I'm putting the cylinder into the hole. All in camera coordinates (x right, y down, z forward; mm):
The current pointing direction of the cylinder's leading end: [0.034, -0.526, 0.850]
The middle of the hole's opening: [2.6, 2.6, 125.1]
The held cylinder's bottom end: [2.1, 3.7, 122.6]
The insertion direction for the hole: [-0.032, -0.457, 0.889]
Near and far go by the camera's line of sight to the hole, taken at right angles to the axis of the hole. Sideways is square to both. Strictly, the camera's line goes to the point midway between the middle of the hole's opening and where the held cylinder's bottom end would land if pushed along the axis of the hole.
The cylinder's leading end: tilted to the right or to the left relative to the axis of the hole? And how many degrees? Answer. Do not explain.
Right, 4°
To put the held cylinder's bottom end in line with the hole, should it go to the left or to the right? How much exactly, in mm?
Right, 1 mm
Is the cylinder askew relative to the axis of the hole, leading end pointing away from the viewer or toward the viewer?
Toward
